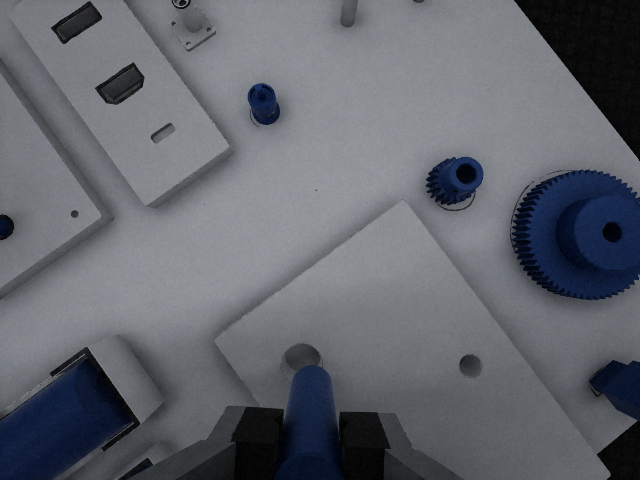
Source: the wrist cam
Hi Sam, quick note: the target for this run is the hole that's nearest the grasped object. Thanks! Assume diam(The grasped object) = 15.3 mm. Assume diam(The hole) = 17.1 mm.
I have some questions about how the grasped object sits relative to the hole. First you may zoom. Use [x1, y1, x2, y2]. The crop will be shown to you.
[220, 280, 420, 480]
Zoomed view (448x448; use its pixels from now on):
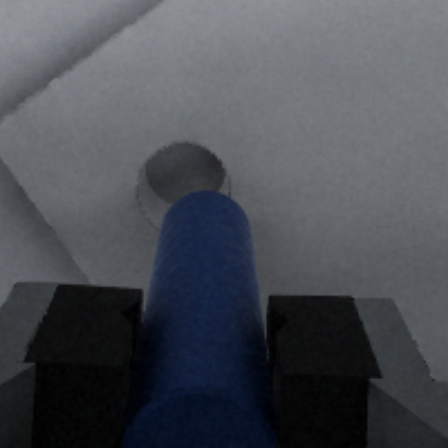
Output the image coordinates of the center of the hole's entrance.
(183, 189)
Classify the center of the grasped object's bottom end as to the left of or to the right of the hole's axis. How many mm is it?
4.4 mm right
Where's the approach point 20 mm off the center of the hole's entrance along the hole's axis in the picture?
(178, 236)
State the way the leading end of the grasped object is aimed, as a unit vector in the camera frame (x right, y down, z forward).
[-0.01, 0.05, 1.00]
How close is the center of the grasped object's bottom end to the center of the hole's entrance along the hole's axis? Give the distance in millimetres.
16.3 mm
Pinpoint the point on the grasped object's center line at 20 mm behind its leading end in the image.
(203, 302)
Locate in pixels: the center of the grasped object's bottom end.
(205, 236)
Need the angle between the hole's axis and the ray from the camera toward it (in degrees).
20
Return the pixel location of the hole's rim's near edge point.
(186, 142)
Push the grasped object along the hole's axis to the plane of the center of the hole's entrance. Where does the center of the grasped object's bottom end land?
(206, 198)
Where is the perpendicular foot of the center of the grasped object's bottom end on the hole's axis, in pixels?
(179, 226)
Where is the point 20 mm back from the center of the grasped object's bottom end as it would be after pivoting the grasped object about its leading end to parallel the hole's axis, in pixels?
(204, 301)
